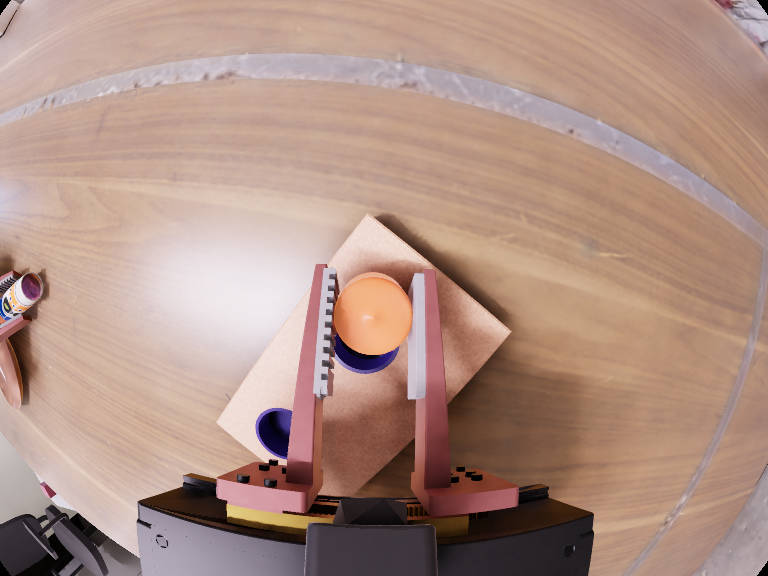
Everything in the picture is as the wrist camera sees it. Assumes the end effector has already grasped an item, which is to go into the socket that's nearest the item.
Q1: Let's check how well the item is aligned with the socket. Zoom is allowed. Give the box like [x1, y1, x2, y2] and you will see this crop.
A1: [230, 190, 470, 430]
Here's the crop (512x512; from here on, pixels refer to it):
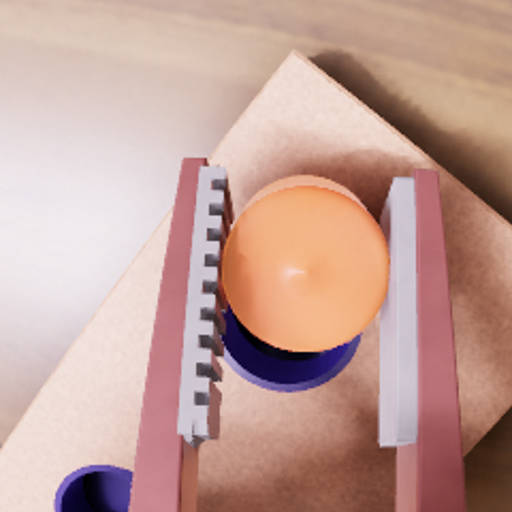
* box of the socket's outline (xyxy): [217, 251, 354, 384]
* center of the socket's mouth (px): (285, 319)
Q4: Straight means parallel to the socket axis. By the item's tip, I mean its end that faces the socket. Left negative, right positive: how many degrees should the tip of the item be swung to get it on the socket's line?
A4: 5°
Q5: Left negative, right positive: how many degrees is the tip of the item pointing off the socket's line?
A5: -5°
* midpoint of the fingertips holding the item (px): (308, 192)
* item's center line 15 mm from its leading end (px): (305, 261)
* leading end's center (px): (304, 247)
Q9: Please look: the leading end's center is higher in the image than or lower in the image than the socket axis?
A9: higher
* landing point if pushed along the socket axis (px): (306, 243)
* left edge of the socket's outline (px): (217, 317)
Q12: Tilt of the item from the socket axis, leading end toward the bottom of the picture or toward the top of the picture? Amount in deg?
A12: 0°
